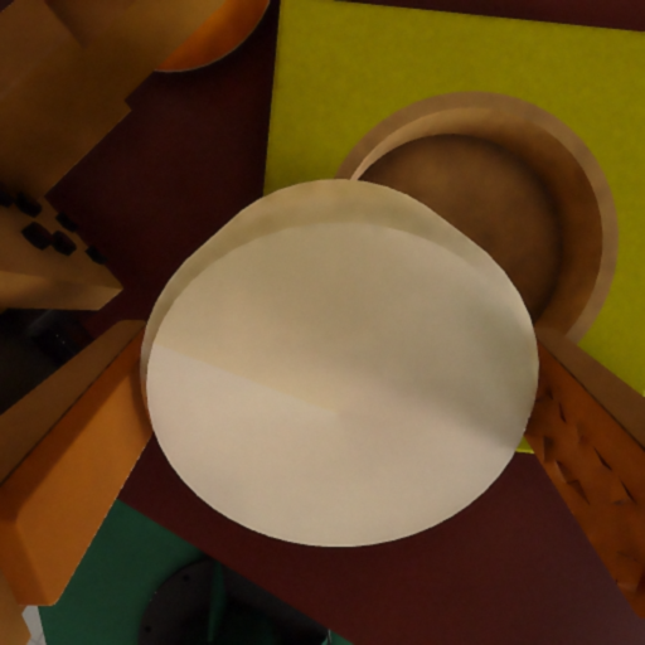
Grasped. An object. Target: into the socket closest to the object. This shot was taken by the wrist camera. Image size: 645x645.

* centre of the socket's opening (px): [466, 247]
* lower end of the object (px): [335, 333]
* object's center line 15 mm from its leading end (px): [337, 378]
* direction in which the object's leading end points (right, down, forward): [0.01, -0.40, 0.91]
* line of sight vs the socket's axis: 18°
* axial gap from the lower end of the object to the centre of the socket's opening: 11.0 mm
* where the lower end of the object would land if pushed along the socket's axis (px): [334, 327]
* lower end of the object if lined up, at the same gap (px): [487, 242]
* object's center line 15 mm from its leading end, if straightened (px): [337, 345]
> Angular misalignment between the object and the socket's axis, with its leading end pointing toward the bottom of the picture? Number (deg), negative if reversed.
-19
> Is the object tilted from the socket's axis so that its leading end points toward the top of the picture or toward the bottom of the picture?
up
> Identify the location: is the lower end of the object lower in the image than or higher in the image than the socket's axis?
lower
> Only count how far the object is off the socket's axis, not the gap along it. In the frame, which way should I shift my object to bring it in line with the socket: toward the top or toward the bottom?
top
